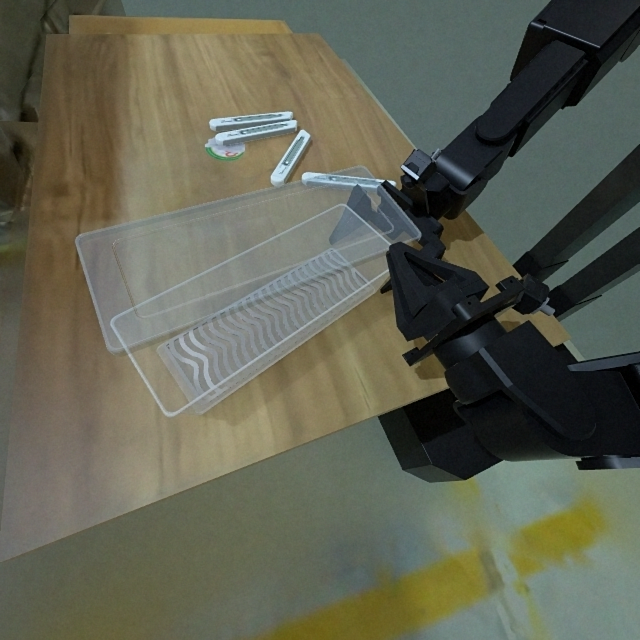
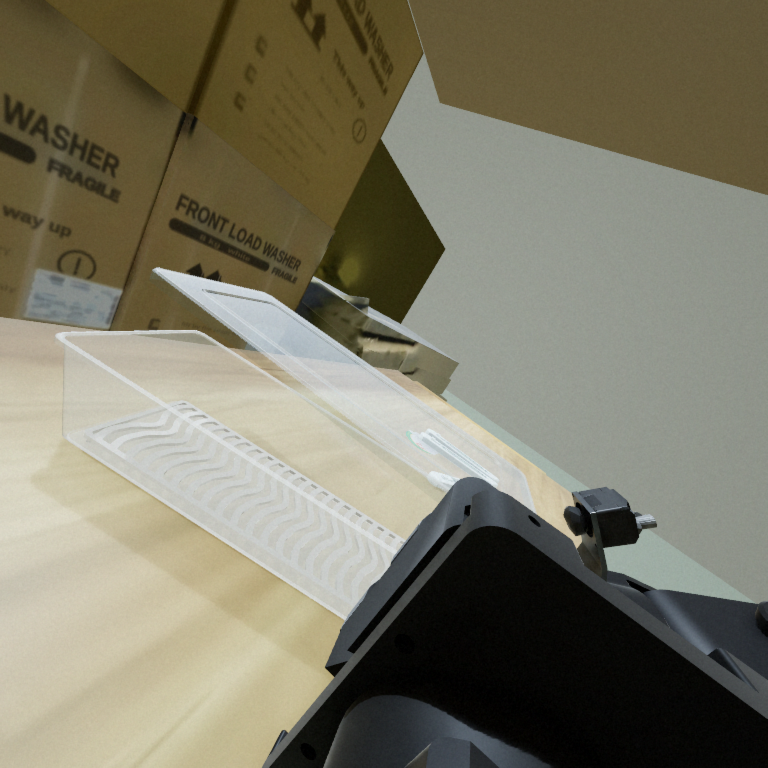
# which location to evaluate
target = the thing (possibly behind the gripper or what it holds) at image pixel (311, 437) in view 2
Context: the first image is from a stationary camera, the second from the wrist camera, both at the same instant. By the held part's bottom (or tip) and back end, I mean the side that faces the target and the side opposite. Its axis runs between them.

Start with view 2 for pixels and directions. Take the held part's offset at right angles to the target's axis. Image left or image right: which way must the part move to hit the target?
Image left
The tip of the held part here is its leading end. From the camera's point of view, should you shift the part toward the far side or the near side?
The near side
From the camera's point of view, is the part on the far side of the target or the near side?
The far side
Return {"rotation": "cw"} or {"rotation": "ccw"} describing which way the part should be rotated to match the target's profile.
{"rotation": "ccw"}
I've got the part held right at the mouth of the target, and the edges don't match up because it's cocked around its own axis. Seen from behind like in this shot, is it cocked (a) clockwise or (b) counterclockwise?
a
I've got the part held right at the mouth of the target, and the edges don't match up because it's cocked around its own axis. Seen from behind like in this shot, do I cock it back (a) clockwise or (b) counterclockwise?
b
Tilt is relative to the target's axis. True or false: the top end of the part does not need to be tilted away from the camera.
False
